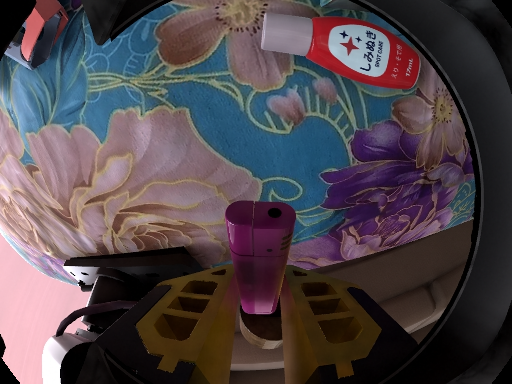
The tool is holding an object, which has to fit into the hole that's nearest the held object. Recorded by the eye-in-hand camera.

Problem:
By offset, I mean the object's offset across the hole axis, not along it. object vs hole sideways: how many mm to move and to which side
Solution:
8.9 mm, right

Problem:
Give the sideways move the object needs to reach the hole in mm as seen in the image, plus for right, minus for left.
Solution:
+8.9 mm

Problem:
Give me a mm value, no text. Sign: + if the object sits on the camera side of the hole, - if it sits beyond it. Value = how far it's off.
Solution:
4.7

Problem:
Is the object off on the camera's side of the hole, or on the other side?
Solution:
the camera's side

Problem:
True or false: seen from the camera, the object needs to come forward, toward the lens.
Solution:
False

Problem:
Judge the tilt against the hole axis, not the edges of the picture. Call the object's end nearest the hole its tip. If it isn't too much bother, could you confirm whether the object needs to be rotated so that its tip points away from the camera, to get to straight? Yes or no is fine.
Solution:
No

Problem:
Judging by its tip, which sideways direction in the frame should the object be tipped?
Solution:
Left

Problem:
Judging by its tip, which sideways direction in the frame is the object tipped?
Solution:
Right
